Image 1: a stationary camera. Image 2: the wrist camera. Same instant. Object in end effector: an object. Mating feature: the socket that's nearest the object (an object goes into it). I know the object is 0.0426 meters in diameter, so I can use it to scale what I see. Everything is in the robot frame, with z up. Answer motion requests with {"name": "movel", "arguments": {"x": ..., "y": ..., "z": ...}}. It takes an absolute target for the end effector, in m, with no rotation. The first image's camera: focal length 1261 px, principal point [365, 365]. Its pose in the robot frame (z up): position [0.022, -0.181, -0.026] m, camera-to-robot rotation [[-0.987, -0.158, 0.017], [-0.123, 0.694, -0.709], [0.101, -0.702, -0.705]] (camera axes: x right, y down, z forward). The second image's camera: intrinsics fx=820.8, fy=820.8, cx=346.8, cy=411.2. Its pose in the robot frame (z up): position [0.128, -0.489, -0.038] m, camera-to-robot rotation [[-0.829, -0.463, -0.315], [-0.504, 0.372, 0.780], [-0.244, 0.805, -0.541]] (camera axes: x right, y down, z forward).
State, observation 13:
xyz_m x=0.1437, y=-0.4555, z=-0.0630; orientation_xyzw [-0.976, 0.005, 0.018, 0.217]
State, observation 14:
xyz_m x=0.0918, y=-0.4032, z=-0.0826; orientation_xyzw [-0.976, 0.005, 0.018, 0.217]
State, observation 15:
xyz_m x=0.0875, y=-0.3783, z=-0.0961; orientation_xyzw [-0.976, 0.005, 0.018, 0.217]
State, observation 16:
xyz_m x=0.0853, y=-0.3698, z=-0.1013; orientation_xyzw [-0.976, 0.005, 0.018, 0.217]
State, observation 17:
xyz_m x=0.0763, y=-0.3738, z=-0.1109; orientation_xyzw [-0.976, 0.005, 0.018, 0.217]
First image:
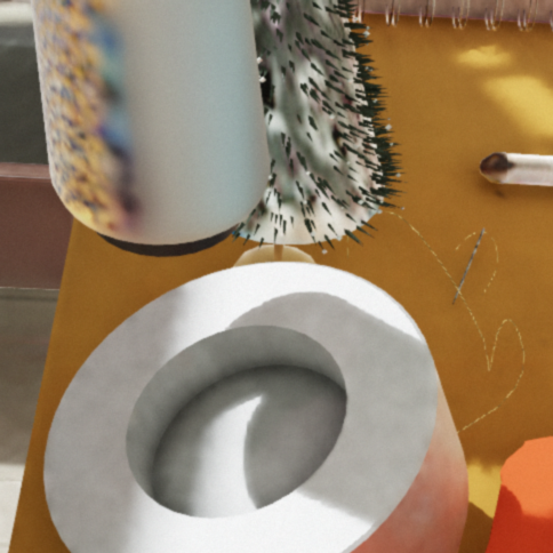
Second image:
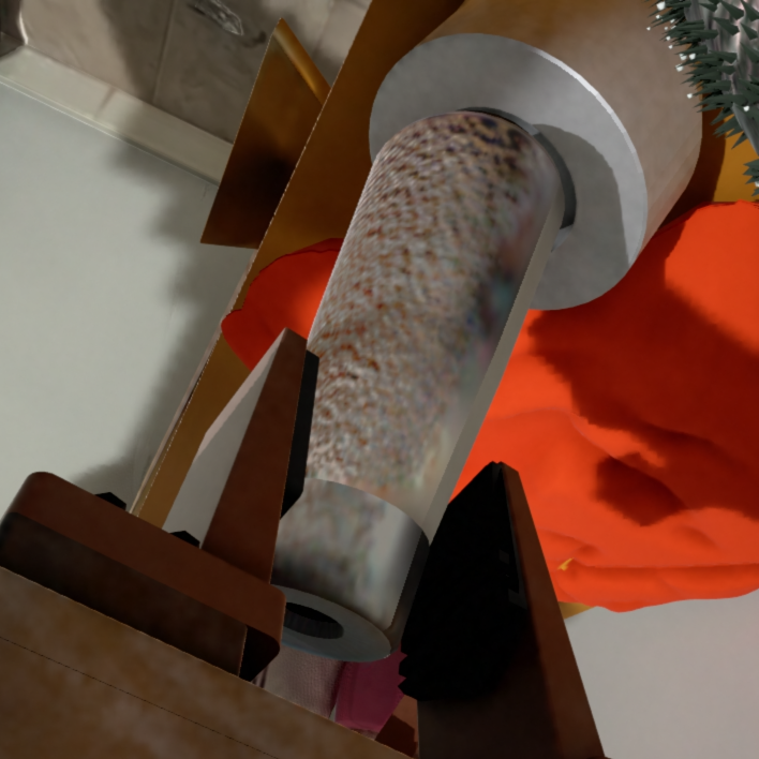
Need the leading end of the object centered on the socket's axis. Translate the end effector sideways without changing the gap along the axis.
{"name": "movel", "arguments": {"x": 0.0665, "y": -0.3439, "z": -0.1131}}

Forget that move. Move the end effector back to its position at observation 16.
{"name": "movel", "arguments": {"x": 0.0853, "y": -0.3698, "z": -0.1013}}
